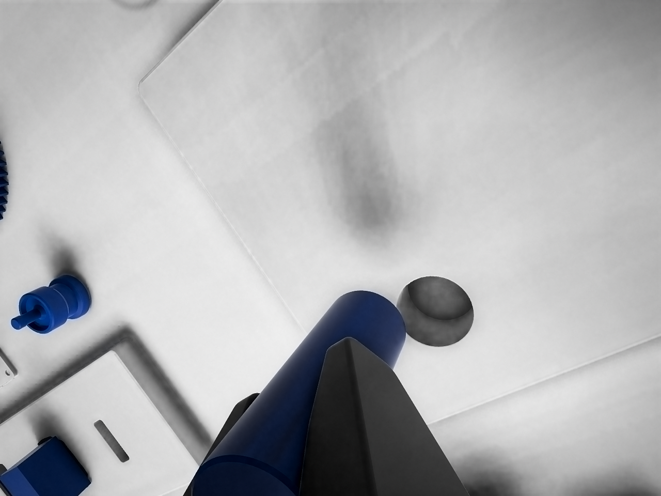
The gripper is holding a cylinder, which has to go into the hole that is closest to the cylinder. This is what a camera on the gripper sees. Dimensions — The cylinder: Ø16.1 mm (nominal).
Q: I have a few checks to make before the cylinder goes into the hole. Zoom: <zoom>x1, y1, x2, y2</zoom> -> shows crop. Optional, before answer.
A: <zoom>210, 156, 550, 496</zoom>
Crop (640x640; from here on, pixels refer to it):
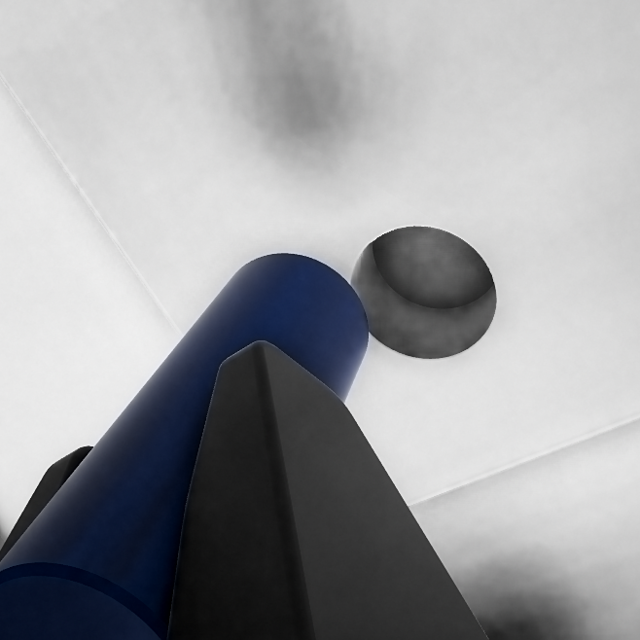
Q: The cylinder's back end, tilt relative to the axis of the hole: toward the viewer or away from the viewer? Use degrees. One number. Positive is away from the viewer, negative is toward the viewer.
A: 0
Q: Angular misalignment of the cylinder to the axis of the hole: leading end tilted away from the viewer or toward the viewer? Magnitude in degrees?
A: 0 degrees
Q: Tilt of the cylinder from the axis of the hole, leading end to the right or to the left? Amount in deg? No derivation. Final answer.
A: 0 degrees
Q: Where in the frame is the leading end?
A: (293, 322)
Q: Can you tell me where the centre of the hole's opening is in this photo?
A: (421, 293)
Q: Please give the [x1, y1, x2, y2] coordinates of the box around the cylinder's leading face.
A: [221, 251, 369, 390]
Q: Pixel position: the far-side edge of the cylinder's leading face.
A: (268, 381)
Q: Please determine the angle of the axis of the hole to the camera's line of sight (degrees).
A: 26 degrees
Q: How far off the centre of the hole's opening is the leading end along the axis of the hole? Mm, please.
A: 16 mm
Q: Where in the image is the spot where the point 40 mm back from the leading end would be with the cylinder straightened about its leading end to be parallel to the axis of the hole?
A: (142, 581)
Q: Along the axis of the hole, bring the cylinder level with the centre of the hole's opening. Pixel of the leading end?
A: (328, 263)
